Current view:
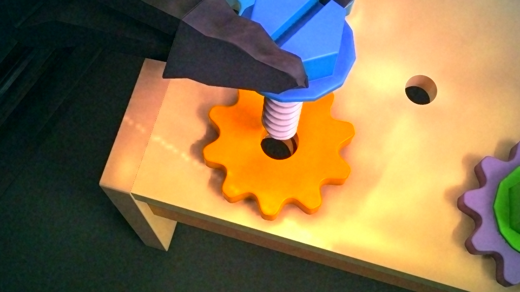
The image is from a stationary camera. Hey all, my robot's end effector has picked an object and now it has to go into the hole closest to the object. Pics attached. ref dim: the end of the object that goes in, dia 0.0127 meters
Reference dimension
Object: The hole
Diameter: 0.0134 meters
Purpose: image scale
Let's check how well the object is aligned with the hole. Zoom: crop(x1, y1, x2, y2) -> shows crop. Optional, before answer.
crop(220, 60, 340, 180)
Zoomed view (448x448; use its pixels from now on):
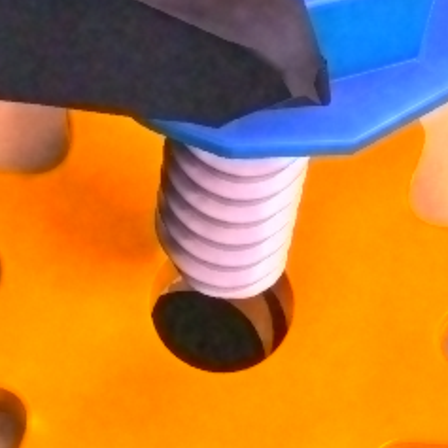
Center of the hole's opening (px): (221, 303)
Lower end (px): (225, 249)
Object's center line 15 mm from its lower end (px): (240, 167)
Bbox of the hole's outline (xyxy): [150, 236, 292, 372]
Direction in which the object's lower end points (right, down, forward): [-0.06, 0.43, 0.90]
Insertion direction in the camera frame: [-0.01, 0.29, 0.96]
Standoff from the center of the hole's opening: 16 mm
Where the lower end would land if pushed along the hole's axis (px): (219, 303)
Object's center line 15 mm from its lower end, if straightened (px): (232, 192)

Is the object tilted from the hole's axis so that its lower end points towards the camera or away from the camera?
Towards

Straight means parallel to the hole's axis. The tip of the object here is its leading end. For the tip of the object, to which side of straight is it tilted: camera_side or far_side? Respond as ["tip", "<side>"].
["tip", "camera_side"]
